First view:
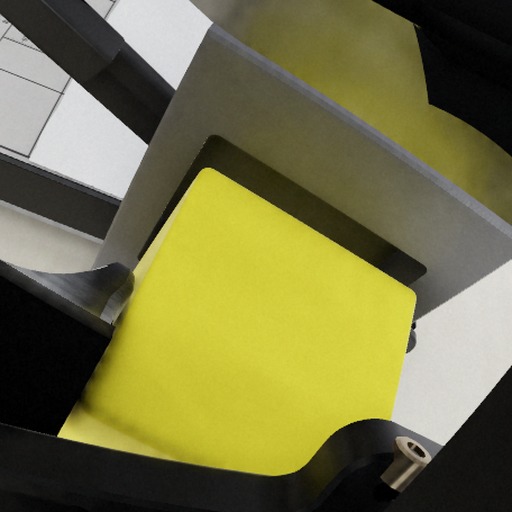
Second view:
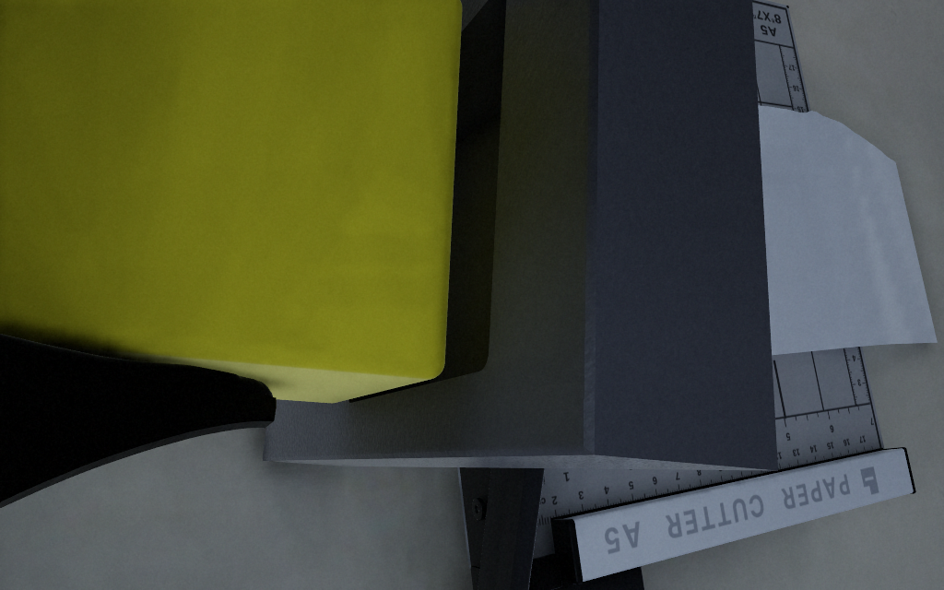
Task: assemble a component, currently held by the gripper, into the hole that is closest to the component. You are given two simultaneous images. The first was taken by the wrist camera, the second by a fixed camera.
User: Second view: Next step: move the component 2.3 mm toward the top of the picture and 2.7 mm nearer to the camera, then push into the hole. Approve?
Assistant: Not yet. Tilt the component's rear end 2° toward the top of the picture and 2° nearer to the camera, pivoting on its leading end. Then make that move, and push it straight in.
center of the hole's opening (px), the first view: (266, 264)
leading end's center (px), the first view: (262, 280)
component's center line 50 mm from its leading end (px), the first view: (195, 450)
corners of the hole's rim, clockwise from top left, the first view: (211, 131), (431, 269), (304, 355), (135, 259)
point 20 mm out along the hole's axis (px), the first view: (242, 324)
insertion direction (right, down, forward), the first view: [0.31, -0.72, 0.63]
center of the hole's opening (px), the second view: (415, 221)
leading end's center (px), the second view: (394, 229)
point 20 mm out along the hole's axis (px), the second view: (307, 196)
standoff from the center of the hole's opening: 2.8 mm
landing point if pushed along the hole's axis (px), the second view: (408, 232)
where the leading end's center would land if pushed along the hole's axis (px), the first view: (265, 272)
